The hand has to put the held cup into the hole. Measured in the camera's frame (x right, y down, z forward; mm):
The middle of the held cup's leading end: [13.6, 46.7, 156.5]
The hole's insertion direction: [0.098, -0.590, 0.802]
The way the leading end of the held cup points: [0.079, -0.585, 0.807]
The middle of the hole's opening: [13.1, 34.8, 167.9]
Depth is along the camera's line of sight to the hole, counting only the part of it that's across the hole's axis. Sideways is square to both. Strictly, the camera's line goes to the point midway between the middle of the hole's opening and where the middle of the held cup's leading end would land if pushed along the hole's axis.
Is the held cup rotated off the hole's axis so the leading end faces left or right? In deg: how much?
1° left
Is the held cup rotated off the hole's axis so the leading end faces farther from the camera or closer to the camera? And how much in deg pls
0°
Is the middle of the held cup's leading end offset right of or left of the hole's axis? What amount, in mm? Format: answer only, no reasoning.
2.0 mm right
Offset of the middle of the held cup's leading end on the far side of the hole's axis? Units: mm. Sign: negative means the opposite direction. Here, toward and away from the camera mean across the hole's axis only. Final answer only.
2.8
